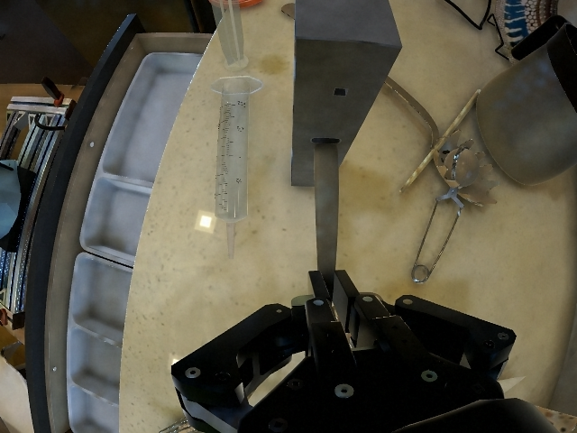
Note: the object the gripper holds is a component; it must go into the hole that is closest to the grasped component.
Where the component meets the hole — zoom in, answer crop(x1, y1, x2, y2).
crop(260, 110, 370, 220)
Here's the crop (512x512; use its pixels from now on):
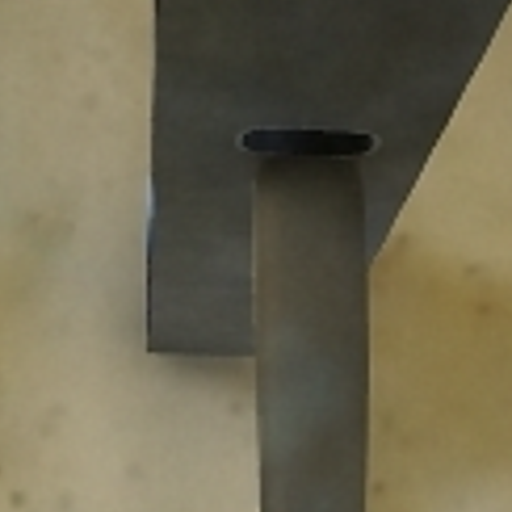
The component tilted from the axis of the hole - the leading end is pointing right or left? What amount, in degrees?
0 deg
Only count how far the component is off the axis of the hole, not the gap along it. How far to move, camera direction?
4.0 mm toward the camera.
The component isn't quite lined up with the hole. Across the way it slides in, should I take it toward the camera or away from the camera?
toward
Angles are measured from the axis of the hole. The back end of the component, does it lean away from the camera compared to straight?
Yes
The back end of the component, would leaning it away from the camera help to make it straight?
No
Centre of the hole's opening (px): (308, 142)
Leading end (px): (307, 156)
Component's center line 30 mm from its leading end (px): (311, 385)
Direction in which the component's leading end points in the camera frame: [0.00, -1.00, -0.01]
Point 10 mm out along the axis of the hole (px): (310, 214)
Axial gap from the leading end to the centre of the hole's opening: 0.02 cm
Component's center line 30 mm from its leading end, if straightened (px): (312, 378)
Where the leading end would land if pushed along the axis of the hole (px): (307, 154)
